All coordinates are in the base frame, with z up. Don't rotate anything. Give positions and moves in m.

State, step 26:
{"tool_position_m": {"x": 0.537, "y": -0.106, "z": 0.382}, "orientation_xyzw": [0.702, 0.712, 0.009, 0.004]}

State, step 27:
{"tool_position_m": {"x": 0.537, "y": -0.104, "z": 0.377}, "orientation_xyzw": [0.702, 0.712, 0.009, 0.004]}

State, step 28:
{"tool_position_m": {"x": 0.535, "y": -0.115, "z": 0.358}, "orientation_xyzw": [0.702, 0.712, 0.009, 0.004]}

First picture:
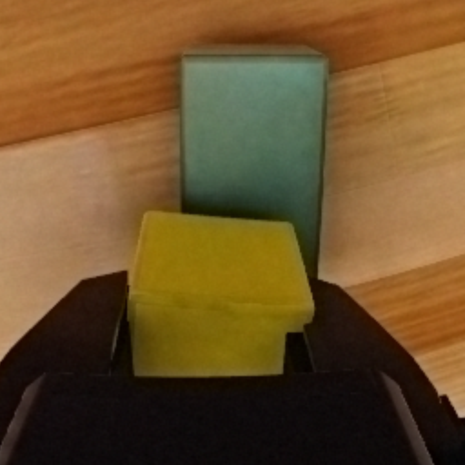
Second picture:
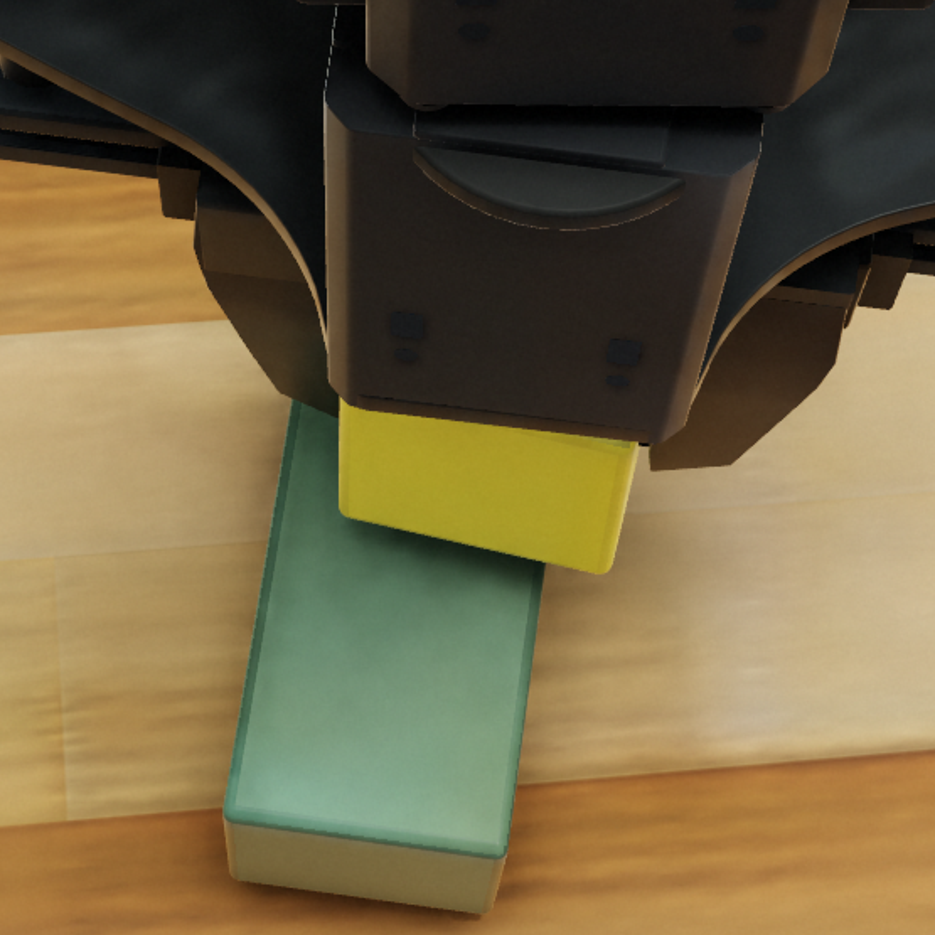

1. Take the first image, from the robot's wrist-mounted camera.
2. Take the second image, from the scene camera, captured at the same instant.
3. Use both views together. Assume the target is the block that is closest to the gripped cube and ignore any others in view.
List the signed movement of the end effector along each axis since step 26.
{"x": -0.002, "y": -0.009, "z": -0.024}

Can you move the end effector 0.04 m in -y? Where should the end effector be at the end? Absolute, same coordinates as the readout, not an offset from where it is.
{"x": 0.535, "y": -0.155, "z": 0.358}
